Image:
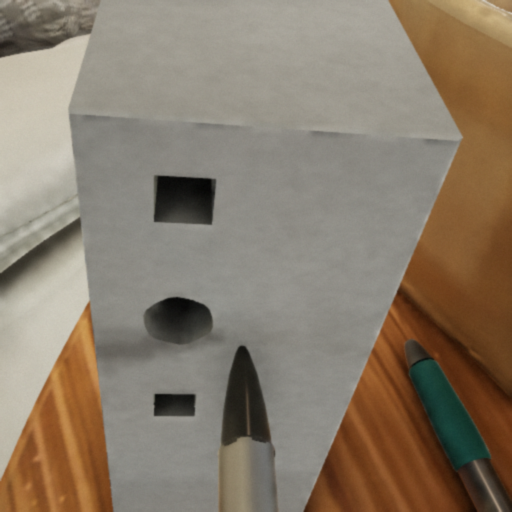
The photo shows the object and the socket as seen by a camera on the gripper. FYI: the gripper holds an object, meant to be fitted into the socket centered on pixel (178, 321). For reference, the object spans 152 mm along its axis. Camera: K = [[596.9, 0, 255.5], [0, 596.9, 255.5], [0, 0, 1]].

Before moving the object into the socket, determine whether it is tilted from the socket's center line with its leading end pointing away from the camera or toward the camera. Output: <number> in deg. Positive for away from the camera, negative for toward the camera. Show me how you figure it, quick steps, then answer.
Leading end at (242, 348)
20 mm back along its center line: (246, 461)
If it were straight, that would be at (248, 461)
The difference has a component of 0.1 px toward the camera
At about 3.27 px/mm, that's 0.1 / 3.27 = 0.0 mm
Its back end leans asin(0.0 / 20) = 0° that way
So: 0
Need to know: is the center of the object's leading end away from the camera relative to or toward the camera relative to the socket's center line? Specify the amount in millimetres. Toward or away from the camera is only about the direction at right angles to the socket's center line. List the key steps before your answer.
Leading end at (242, 348), socket at (178, 321)
Gap along the axis ≈ 3.3 mm
Pushed straight in, it lands at (241, 332)
Its miss has a component of 11.9 px away from the camera
Scale that way ≈ 3.72 px/mm
Offset = 11.9 / 3.72 = 3.2 mm
So: 3.2 mm away
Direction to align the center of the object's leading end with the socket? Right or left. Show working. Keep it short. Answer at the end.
Leading end at (242, 348), socket at (178, 321)
Gap along the axis ≈ 3.3 mm
Pushed straight in, it lands at (241, 332)
Its miss has a component of 62.6 px right
Scale that way ≈ 5.96 px/mm
Offset = 62.6 / 5.96 = 10.5 mm
So: left
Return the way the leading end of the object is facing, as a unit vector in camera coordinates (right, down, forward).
[-0.05, -0.70, 0.71]
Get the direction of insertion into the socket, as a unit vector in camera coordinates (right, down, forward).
[-0.06, -0.70, 0.71]
